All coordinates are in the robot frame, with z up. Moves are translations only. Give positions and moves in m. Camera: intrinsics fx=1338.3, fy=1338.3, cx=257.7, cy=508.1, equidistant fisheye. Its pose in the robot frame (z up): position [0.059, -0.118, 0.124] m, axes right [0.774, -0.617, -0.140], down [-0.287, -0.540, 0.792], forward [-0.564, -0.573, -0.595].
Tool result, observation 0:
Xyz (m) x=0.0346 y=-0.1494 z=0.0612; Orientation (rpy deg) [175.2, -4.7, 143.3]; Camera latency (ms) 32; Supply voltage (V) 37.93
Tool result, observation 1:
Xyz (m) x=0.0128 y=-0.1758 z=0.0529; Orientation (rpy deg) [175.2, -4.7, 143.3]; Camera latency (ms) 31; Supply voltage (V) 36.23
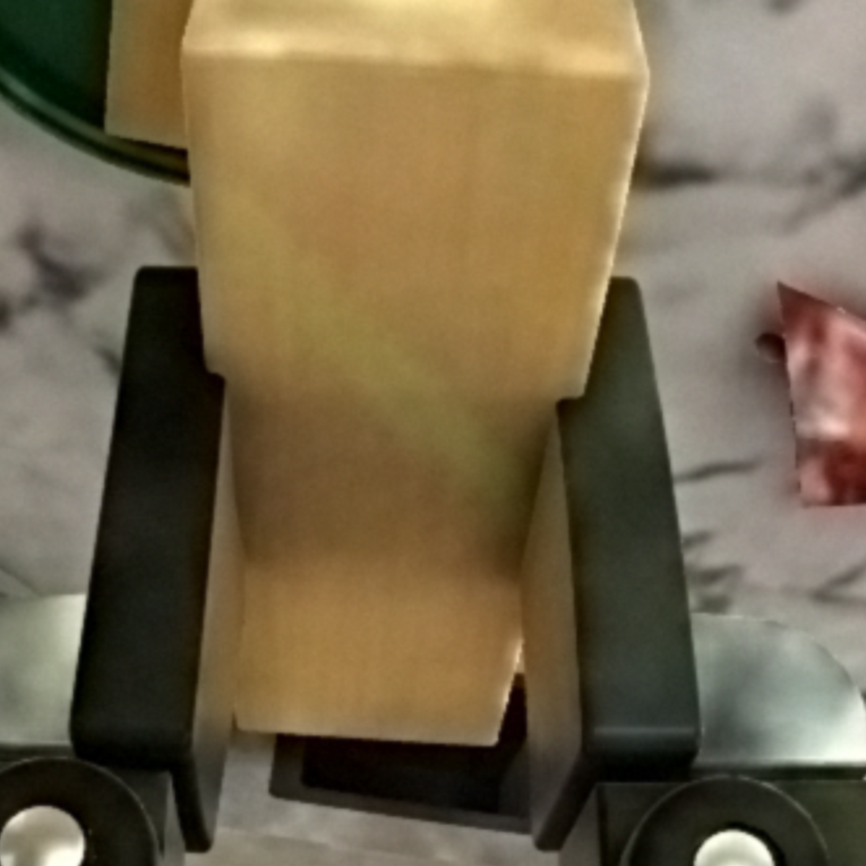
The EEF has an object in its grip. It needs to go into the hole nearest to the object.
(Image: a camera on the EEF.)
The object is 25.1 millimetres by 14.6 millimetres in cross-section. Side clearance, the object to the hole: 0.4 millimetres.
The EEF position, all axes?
x=0.0128 y=-0.1758 z=0.0529
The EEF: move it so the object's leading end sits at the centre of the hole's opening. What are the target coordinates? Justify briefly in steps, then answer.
Now at x=0.0128 y=-0.1758 z=0.0529
Move by x=-0.0008 y=-0.0125 z=0.0007
x: 0.0128 - 0.0008 = 0.0120
y: -0.1758 - 0.0125 = -0.1883
z: 0.0529 + 0.0007 = 0.0536
Answer: x=0.0120 y=-0.1883 z=0.0536
